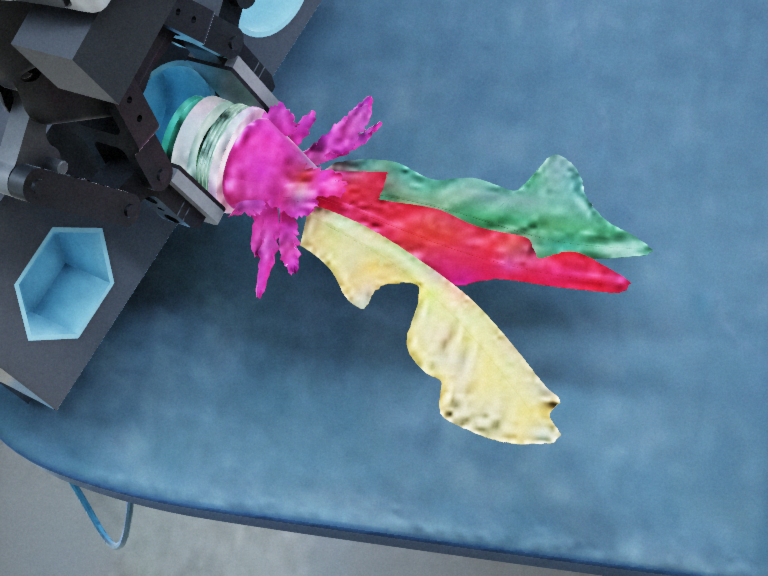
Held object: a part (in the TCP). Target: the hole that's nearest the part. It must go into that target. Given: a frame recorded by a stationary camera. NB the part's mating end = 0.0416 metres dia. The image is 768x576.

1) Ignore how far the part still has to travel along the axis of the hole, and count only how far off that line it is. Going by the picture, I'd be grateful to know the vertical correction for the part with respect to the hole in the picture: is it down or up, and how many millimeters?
Up, 2.7 mm

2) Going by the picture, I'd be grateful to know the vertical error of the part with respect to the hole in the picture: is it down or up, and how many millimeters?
Down, 2.7 mm

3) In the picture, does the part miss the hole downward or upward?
It misses downward in the picture.

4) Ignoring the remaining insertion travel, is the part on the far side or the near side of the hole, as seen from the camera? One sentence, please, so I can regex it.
It is on the near side.

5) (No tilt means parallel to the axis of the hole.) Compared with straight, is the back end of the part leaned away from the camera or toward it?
Away from the camera

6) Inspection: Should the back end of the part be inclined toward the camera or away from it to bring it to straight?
The back end should be inclined 16° toward the camera.
